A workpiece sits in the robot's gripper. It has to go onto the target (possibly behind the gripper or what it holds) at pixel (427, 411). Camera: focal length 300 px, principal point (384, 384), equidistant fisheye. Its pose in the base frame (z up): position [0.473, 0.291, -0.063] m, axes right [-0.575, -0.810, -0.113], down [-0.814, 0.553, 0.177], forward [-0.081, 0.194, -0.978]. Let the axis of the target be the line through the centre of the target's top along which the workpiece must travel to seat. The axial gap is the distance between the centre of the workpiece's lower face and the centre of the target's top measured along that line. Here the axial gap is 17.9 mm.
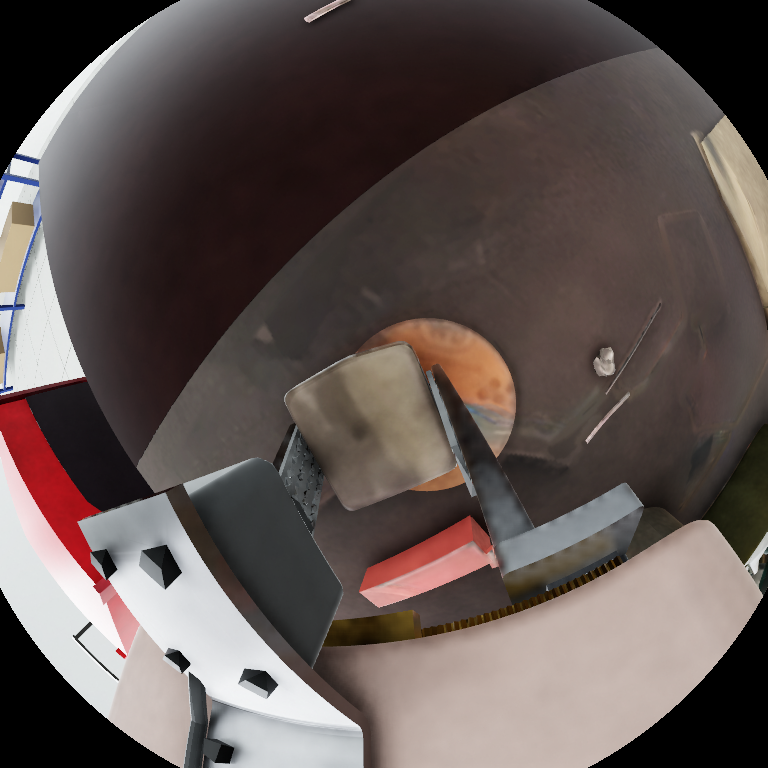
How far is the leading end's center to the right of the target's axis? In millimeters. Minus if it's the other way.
-23.7

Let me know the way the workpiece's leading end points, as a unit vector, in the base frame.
[0.01, 0.00, -1.00]

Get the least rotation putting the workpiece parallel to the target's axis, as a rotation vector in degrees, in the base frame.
[0, 0, 0]

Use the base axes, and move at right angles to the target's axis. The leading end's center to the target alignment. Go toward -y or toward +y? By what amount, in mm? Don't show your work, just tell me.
-y, 20.6 mm

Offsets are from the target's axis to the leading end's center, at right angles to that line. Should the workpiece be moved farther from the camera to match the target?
No

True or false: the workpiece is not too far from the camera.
False

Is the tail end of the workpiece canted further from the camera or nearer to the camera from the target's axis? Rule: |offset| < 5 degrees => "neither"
neither

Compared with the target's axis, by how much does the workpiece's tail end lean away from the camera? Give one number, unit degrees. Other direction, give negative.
0.3

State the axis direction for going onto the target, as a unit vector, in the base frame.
[0.00, 0.00, -1.00]

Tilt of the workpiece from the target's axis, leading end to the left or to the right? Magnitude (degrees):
Left, 0.4 degrees

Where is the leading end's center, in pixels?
(373, 423)

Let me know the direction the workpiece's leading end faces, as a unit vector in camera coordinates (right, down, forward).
[0.11, -0.18, 0.98]

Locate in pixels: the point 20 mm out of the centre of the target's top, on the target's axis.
(428, 423)

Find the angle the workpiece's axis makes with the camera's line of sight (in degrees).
19.8 degrees

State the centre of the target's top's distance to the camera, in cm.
15.0 cm

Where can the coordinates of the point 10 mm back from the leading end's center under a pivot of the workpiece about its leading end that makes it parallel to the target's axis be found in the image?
(370, 430)

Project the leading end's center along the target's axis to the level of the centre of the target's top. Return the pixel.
(378, 412)
